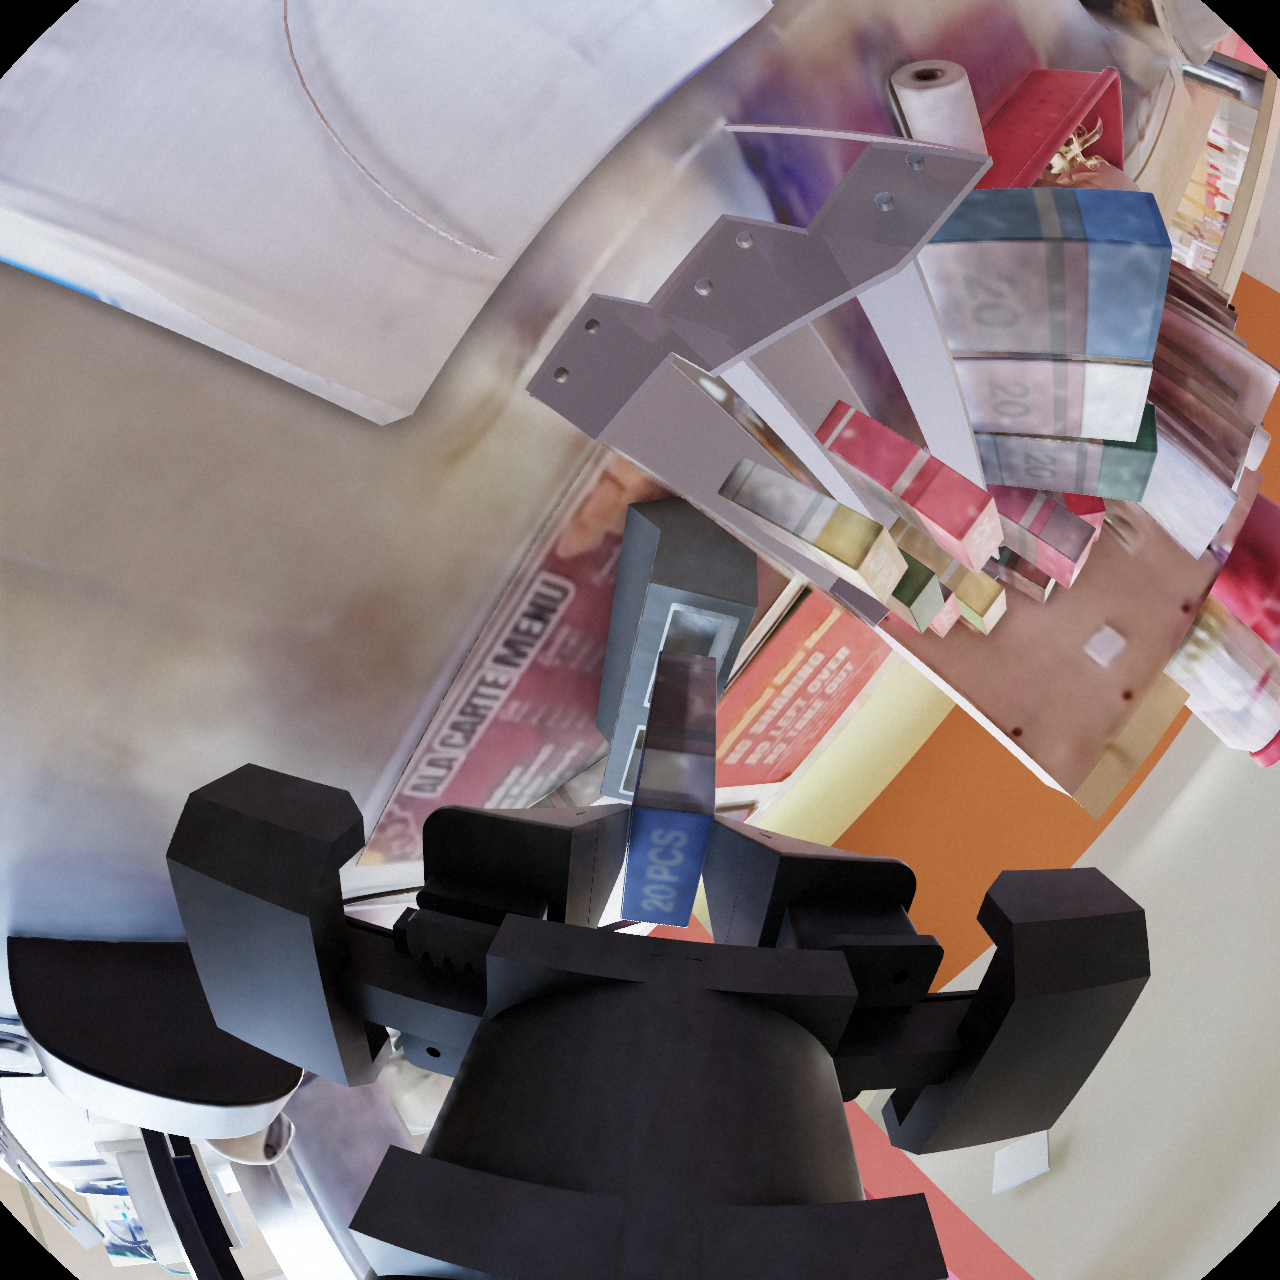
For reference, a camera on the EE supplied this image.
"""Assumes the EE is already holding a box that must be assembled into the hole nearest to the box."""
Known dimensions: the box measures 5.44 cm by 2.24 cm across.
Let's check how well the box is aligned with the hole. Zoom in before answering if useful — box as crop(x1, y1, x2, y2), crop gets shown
crop(520, 540, 950, 970)
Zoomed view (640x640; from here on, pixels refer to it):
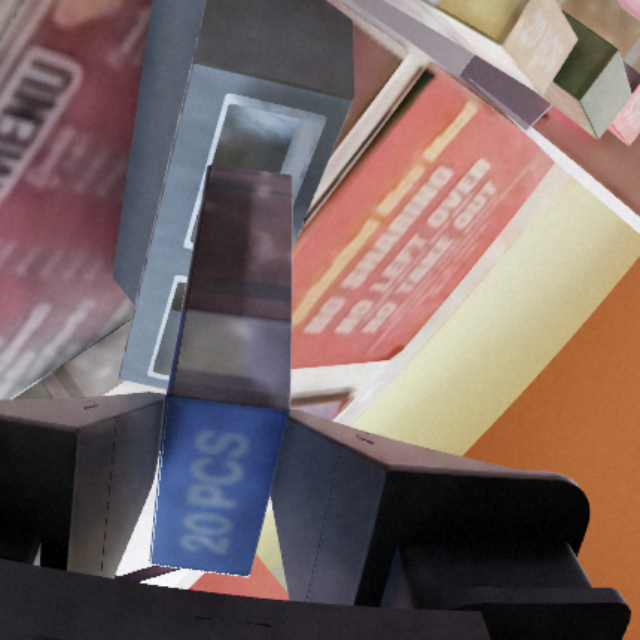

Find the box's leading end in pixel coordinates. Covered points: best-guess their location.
(237, 255)

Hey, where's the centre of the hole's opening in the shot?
(249, 187)

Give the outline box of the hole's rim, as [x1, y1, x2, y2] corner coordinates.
[189, 102, 319, 259]

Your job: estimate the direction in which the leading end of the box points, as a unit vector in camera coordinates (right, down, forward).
[0.11, -0.46, 0.88]

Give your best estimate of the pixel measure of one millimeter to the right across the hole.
3.6

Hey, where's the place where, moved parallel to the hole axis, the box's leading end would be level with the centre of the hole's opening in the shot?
(243, 208)

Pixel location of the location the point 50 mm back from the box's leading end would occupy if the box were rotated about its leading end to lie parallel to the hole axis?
(217, 411)

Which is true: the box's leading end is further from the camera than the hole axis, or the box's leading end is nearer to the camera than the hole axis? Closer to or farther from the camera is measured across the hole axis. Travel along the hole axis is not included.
Further

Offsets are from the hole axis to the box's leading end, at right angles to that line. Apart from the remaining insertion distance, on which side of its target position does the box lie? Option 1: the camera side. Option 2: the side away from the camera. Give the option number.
2

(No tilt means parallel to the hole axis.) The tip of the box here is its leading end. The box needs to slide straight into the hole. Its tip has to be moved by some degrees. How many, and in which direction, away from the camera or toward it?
14 degrees, toward the camera.

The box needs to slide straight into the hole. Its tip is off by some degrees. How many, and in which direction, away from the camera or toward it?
14 degrees, away from the camera.

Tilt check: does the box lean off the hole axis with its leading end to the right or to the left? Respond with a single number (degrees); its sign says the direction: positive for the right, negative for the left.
-1

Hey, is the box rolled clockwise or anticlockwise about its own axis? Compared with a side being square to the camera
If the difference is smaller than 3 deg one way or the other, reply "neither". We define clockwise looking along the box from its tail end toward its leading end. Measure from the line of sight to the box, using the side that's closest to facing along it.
neither

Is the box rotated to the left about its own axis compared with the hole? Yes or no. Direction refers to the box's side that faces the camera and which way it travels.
Yes

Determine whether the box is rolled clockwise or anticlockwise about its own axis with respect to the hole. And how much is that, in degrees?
Anticlockwise, 7 deg

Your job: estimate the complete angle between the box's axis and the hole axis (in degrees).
14 deg
